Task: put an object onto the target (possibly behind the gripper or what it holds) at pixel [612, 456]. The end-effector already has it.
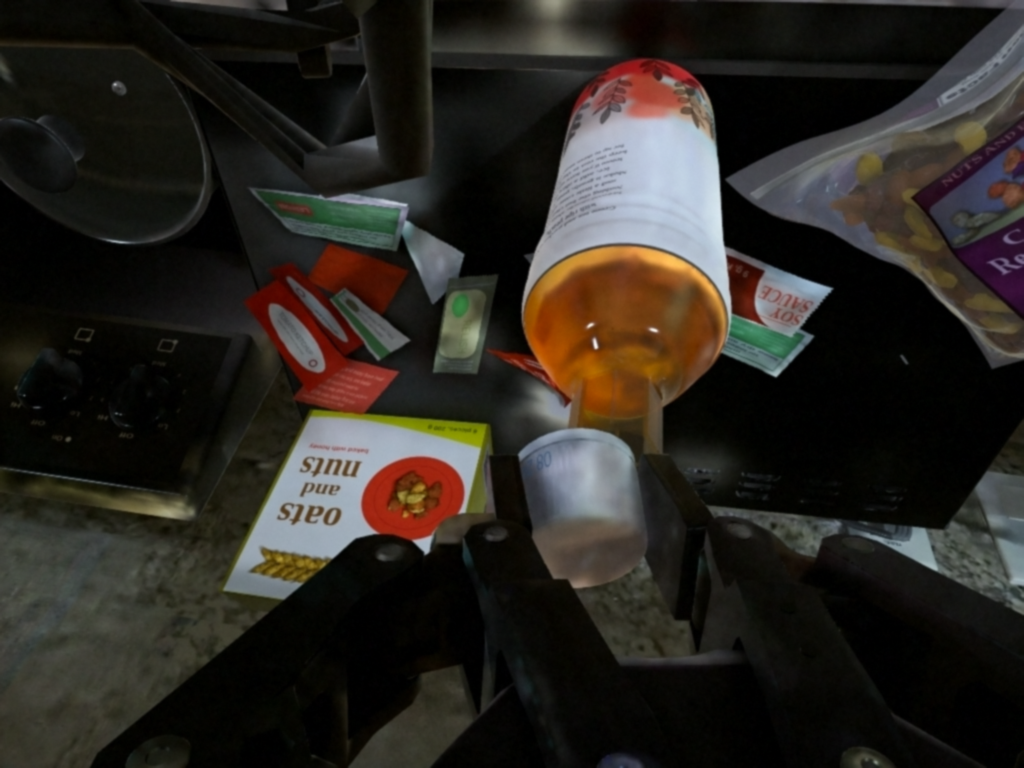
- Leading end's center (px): (573,470)
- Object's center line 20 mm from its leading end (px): (581,538)
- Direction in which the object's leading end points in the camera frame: [-0.03, -0.68, 0.74]
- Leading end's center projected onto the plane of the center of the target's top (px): (576,434)
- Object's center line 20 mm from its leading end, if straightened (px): (566,539)

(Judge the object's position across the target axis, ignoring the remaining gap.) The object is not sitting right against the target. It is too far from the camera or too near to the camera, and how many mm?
Too near to the camera, by 7.5 mm.

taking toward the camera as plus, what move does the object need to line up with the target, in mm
-7.5 mm

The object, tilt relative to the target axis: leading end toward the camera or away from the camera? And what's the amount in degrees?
Away, 1°
